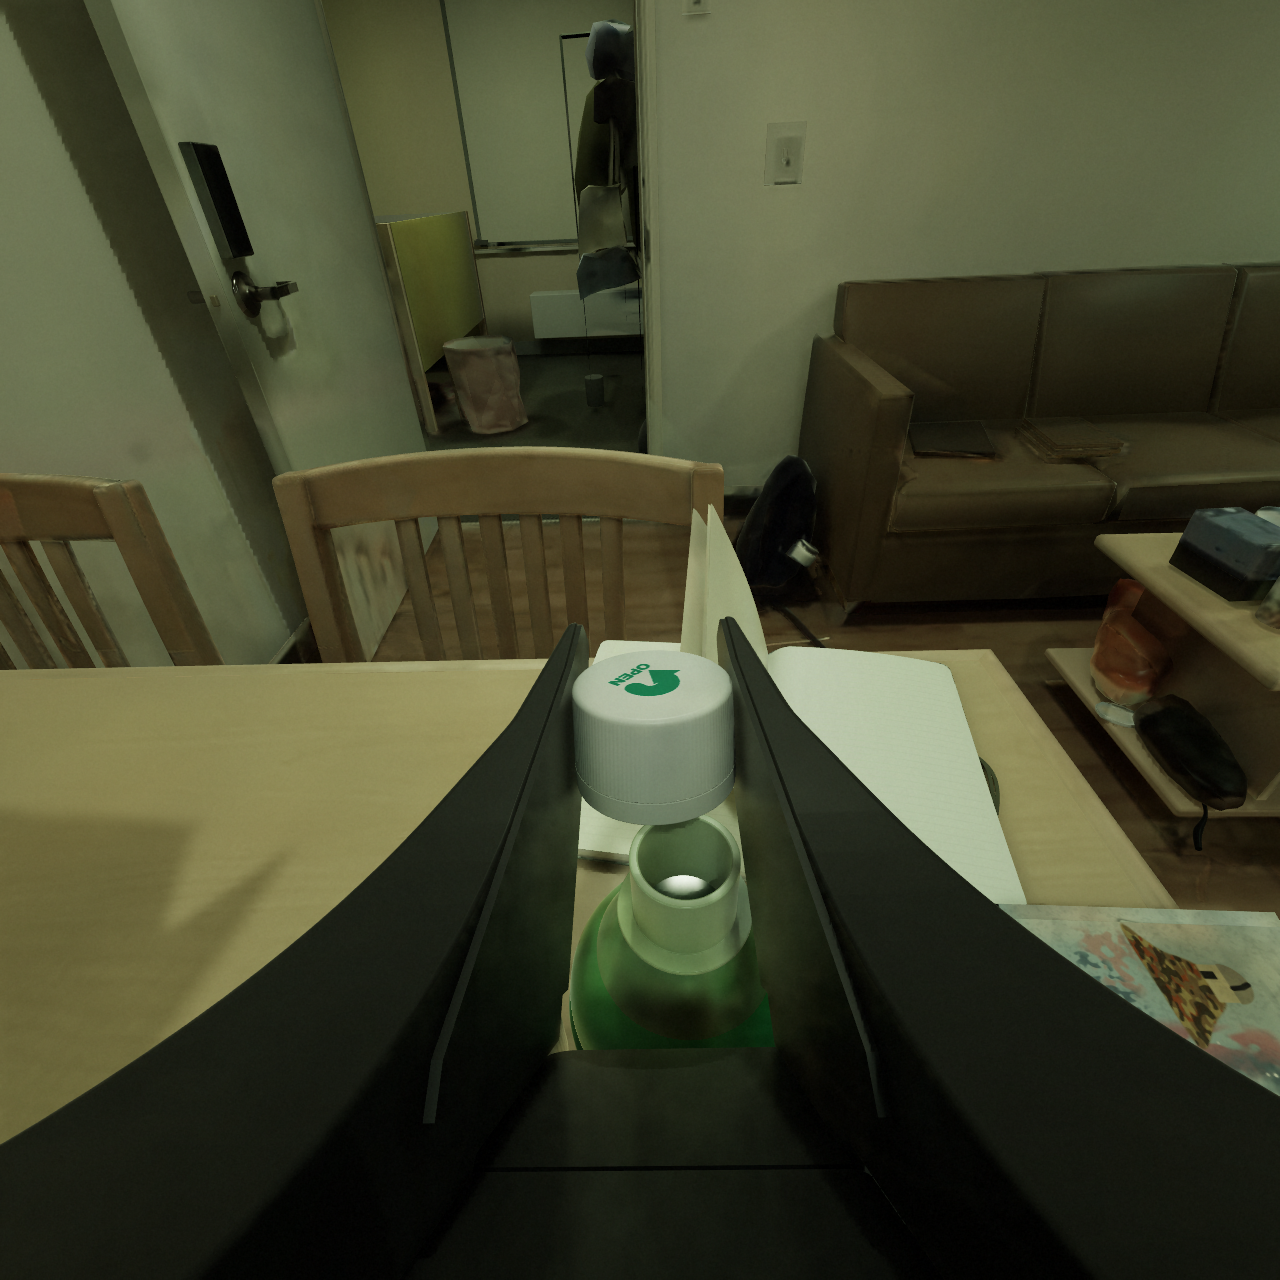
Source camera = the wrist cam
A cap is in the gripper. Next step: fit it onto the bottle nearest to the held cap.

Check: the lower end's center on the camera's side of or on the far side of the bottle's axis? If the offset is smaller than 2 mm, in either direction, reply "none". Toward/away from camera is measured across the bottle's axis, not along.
none
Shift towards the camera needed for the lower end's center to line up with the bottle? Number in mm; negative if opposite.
-1.0
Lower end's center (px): (655,774)
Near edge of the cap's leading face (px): (654,826)
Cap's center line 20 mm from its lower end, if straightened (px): (653,697)
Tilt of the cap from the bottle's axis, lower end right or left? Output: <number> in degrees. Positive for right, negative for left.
0.8
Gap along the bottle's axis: 28.3 mm
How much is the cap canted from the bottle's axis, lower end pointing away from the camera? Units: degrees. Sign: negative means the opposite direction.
-13.5
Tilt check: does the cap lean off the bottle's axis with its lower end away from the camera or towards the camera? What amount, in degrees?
Towards, 13.5°
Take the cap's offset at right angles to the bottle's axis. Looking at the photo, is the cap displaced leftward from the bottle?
Yes
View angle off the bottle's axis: 34.4°
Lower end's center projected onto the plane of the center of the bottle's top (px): (659,859)
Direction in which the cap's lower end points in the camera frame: [0.05, 0.92, 0.39]
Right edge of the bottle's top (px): (741,855)
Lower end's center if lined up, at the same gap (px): (684,769)
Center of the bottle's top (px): (684,855)
